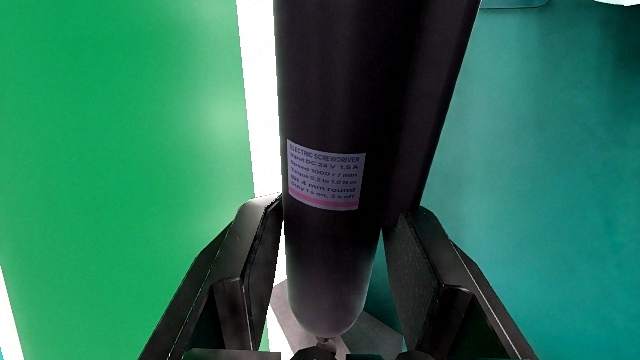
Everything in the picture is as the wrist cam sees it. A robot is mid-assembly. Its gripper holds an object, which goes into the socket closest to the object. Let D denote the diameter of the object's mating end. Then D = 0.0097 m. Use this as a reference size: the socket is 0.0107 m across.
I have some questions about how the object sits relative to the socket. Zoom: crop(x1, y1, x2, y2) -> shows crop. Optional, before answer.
crop(260, 260, 360, 360)
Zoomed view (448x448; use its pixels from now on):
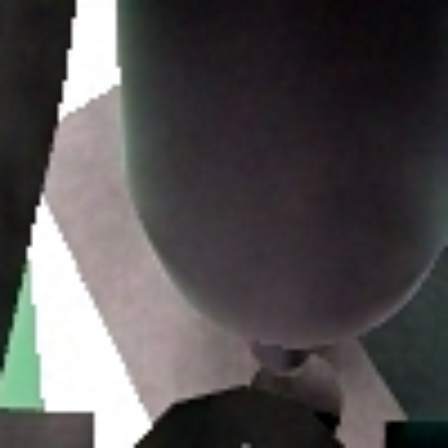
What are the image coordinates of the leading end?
(281, 333)
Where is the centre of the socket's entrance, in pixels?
(294, 401)
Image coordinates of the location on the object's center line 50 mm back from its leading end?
(305, 50)
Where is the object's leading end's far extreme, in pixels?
(270, 299)
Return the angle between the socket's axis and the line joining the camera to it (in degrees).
21 deg
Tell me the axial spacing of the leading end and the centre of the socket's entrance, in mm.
1.3 mm
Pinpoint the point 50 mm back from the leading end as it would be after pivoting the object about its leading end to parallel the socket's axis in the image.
(206, 91)
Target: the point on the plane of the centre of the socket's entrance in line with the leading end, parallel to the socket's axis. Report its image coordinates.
(283, 338)
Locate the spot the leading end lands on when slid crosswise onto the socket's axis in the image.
(293, 396)
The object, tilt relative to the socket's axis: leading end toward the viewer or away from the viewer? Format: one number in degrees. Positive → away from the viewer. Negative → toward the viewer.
-1
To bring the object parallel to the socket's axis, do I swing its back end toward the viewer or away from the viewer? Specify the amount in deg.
Toward, 1 deg
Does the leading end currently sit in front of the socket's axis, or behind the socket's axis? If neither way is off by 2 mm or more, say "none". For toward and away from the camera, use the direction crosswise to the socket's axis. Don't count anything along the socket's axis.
Behind
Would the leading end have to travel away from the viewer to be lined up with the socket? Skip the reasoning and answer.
No
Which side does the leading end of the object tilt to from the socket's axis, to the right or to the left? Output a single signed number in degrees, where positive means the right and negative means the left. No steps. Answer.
-11
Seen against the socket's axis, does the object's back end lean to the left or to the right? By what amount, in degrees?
Right, 11 deg
